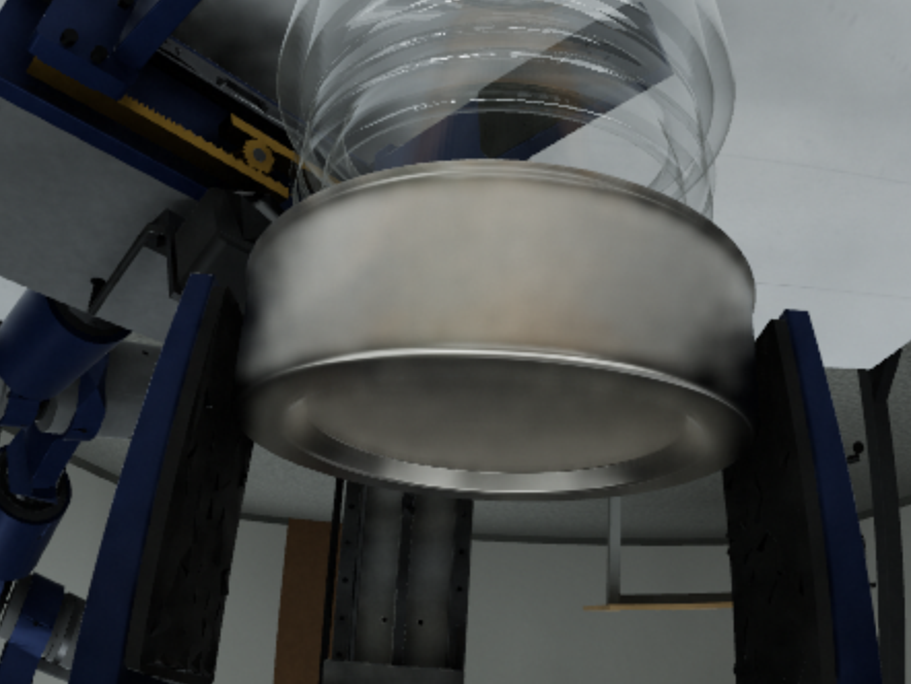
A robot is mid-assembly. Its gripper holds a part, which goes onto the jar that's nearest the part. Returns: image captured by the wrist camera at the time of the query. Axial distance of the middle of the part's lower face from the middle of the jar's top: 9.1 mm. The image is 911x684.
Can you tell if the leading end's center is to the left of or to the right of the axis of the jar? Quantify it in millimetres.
right, 0.3 mm
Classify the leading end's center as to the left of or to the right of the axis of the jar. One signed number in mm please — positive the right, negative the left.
0.3
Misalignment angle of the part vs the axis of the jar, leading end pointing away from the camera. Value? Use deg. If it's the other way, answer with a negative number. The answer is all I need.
1
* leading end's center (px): (499, 317)
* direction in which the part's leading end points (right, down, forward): [0.06, -0.91, 0.41]
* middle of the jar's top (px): (500, 242)
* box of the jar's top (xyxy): [293, 94, 711, 328]
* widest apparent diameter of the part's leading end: 508 px
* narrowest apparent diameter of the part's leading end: 243 px
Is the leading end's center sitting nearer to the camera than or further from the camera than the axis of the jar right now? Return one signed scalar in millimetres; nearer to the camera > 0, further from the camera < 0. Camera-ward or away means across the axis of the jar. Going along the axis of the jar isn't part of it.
-6.1
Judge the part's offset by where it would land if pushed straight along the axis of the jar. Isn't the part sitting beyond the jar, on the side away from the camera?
Yes
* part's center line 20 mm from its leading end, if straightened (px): (493, 451)
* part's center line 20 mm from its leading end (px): (493, 450)
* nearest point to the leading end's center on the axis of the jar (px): (498, 298)
